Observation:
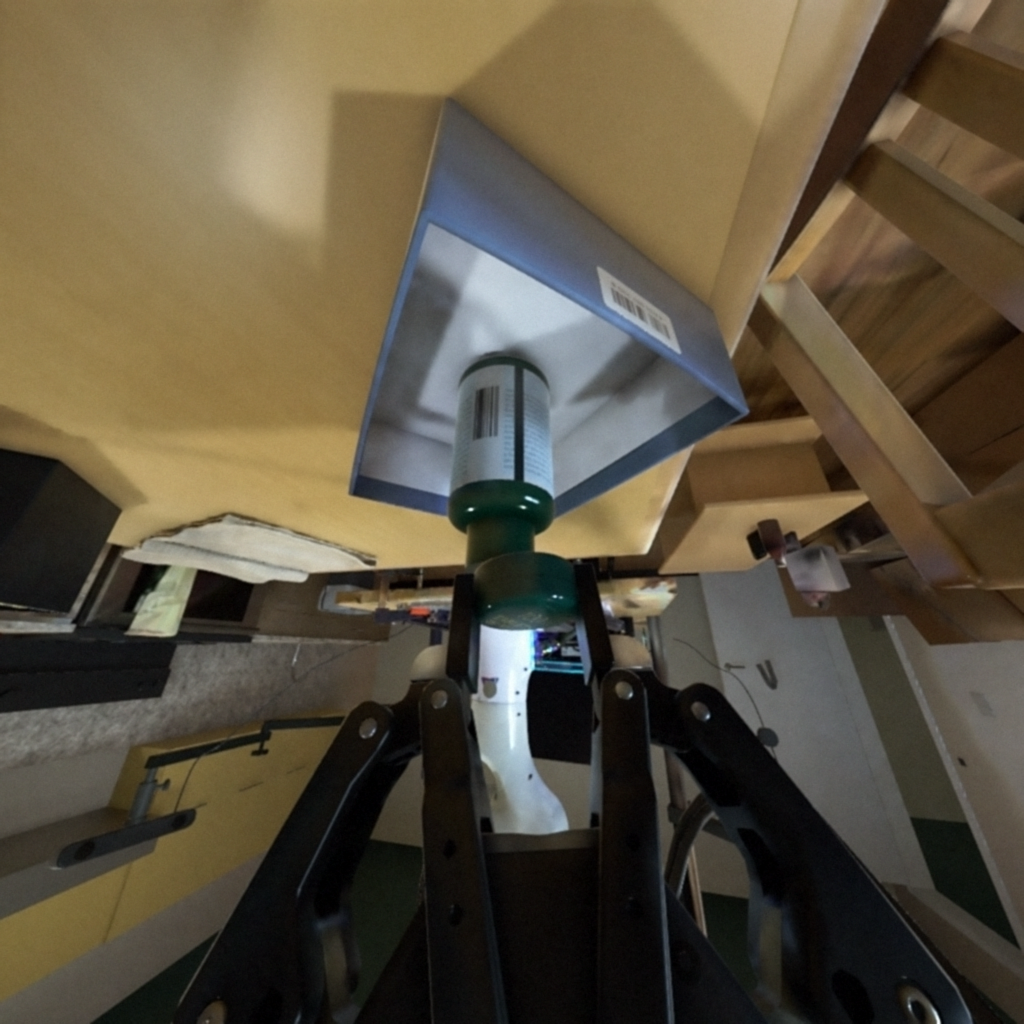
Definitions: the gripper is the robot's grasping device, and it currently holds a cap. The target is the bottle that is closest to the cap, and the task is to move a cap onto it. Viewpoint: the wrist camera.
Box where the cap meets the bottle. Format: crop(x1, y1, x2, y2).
crop(430, 490, 630, 690)
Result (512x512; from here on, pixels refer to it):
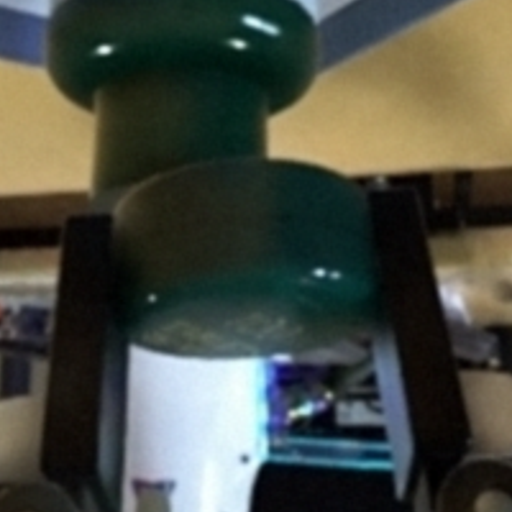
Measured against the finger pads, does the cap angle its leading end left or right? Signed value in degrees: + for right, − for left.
0
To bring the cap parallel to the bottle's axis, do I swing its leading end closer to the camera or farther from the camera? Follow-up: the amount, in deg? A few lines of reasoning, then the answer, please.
If it were straight, the cap would be seen about 77° from end-on
It's seen about 67° from end-on
Its rear end leans 77 - 67 = 10° closer to the camera, so its leading end points farther from the camera
Answer: Closer, 10 degrees
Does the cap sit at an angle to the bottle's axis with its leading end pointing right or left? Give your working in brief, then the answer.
Leading end at [240, 213]
10 mm back along its center line: [244, 275]
If it were straight, that would be at [240, 278]
The difference has a component of 4.0 px right
At about 6.63 px/mm, that's 4.0 / 6.63 = 0.6 mm
Its rear end leans asin(0.6 / 10) = 3° that way, so its leading end points left
Answer: Left
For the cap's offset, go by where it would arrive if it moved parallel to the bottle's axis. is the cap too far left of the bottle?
no
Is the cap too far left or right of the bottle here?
right
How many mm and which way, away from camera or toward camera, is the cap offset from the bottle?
12.7 mm toward the camera.
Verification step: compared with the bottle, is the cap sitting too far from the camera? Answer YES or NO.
NO
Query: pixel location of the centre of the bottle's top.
[179, 206]
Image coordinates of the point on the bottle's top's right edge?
[269, 206]
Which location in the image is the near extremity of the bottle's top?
[176, 182]
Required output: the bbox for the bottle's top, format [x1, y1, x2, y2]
[88, 182, 270, 224]
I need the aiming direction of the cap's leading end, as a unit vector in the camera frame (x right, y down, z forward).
[-0.05, -0.83, 0.55]
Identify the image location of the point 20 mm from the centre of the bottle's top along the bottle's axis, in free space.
[176, 327]
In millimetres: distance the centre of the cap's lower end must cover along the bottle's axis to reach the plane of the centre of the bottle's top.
4.0 mm
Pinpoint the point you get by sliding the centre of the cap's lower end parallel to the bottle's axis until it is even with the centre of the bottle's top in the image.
[239, 188]
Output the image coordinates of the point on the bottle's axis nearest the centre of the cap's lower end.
[178, 229]
